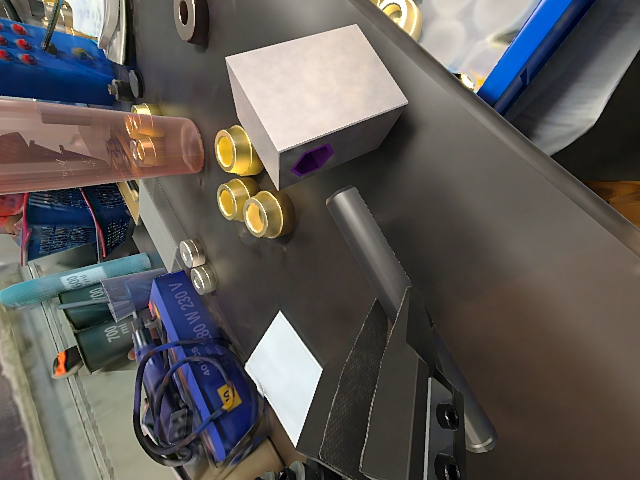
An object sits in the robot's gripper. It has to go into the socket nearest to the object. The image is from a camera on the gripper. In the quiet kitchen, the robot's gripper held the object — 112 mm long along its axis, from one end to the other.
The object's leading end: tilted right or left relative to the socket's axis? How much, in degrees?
right, 1°
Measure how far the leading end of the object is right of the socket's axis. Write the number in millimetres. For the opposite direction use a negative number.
3
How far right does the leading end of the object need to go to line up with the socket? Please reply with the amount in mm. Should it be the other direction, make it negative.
-3
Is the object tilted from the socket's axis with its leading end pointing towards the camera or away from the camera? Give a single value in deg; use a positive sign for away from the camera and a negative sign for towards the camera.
1
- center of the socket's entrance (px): (312, 161)
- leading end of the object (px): (340, 193)
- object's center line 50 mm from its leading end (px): (397, 294)
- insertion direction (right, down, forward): [-0.48, -0.87, 0.13]
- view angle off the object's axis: 75°
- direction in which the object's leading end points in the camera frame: [-0.47, -0.87, 0.14]
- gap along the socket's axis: 20 mm
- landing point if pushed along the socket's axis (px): (318, 157)
